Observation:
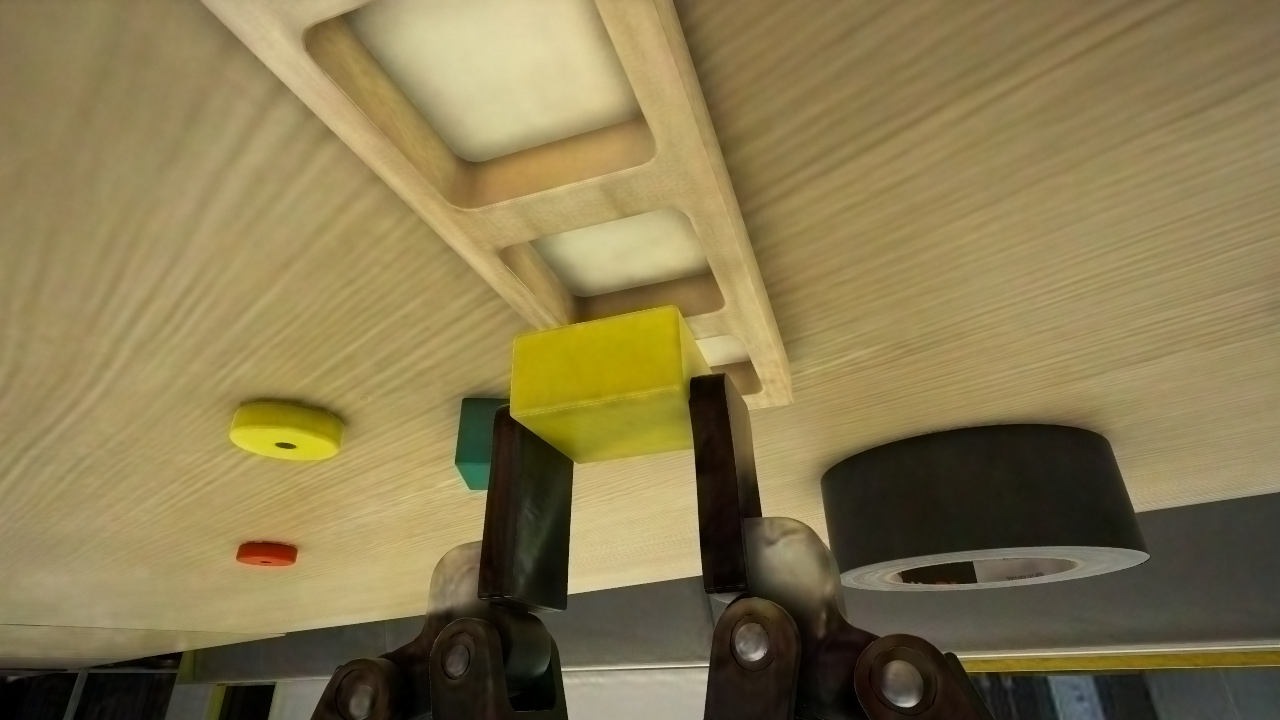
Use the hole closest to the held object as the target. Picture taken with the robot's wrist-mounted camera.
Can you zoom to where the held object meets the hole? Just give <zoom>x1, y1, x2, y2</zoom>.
<zoom>420, 130, 800, 510</zoom>
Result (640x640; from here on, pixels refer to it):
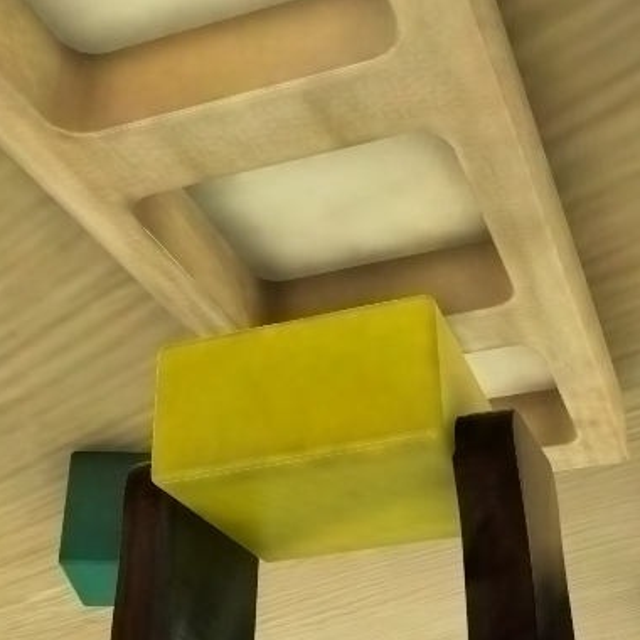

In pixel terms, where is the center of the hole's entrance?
[336, 257]

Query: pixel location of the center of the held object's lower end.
[337, 378]

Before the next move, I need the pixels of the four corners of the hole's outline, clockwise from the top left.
[120, 202], [443, 126], [520, 303], [258, 351]

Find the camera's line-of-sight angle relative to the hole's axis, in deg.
56°

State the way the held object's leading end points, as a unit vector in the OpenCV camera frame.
[-0.03, -0.89, 0.45]

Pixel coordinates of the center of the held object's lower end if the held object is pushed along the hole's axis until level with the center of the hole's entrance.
[337, 250]

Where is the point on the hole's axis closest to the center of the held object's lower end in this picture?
[336, 384]

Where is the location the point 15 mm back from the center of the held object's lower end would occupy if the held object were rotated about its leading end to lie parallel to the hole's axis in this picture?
[337, 496]

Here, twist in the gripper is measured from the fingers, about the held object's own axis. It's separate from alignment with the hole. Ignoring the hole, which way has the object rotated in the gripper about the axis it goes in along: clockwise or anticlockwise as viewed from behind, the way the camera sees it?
clockwise

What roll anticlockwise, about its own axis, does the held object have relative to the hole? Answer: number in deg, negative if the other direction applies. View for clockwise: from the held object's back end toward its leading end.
-1

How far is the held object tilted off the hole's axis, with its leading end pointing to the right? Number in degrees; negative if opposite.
-1

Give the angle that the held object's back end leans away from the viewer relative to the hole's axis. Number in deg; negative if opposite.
0

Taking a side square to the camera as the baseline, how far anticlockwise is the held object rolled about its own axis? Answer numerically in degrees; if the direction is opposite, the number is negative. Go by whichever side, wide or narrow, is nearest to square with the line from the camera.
19

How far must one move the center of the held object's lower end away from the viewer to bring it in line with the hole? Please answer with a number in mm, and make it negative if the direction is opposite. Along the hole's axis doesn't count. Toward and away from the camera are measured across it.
1.6
